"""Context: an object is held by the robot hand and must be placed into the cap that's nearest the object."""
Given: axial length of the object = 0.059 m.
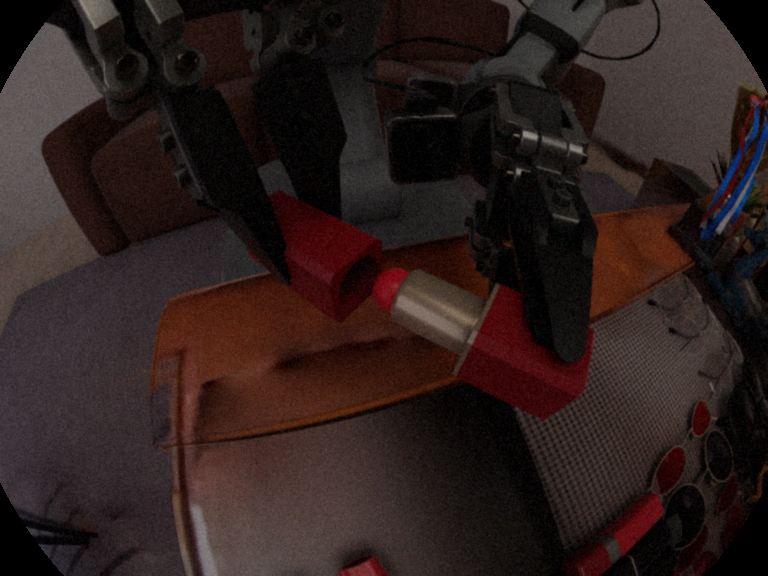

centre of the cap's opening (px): [358, 282]
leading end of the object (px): [377, 281]
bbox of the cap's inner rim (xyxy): [338, 254, 377, 308]
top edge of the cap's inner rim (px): [374, 256]
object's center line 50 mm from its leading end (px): [545, 363]
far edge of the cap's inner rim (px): [370, 288]
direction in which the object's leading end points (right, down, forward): [-0.84, -0.41, 0.35]
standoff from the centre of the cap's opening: 3.7 mm
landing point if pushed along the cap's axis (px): [367, 275]
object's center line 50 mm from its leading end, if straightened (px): [538, 378]
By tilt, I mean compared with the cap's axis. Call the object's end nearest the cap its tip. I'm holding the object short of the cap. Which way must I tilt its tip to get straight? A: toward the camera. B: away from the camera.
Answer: B
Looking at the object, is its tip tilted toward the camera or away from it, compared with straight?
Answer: toward
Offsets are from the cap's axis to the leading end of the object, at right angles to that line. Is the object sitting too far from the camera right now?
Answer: Yes
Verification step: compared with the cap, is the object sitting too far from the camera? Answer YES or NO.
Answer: YES
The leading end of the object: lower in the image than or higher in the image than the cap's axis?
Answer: higher
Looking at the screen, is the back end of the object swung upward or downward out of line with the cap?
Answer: upward
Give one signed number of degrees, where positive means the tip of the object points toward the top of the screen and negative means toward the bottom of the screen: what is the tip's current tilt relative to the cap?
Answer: -4.6
